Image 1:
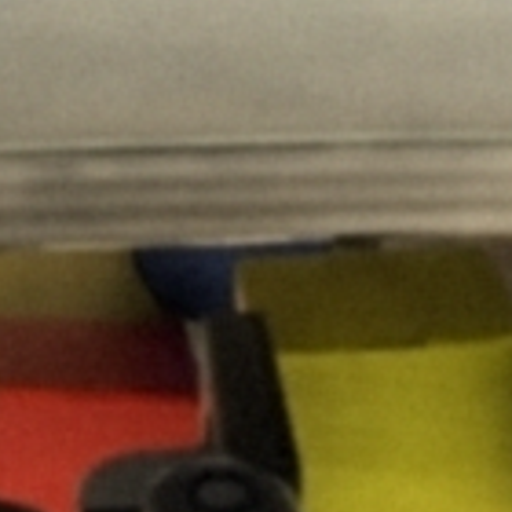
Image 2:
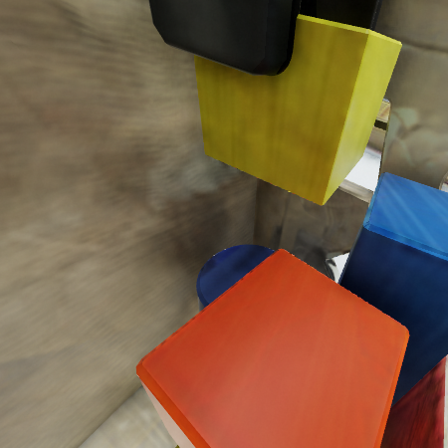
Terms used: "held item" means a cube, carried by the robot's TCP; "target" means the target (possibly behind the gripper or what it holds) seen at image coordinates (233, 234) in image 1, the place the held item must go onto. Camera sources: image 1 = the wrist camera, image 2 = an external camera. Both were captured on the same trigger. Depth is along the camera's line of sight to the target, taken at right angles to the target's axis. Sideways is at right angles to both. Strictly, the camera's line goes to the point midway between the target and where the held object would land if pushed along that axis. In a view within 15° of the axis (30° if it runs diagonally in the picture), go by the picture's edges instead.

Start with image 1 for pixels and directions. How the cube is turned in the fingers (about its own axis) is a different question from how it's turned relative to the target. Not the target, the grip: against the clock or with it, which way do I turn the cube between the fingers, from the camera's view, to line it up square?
with
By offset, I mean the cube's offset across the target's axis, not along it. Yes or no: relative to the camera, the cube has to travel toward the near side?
Yes
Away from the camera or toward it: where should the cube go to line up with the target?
Toward it
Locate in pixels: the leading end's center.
[361, 364]
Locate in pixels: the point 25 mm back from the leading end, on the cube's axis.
[393, 463]
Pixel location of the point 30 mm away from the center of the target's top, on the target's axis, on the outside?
[266, 312]
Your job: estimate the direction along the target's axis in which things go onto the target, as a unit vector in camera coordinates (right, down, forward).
[-0.11, -0.40, 0.91]
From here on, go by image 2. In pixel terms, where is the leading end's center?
[293, 156]
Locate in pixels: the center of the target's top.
[247, 274]
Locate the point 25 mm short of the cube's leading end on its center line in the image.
[310, 35]
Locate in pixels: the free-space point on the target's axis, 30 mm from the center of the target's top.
[252, 193]
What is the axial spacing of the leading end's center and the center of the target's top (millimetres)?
38.2 mm
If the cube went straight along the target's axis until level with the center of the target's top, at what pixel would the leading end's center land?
[276, 260]
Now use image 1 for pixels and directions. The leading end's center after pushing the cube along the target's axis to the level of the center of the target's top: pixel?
[304, 258]
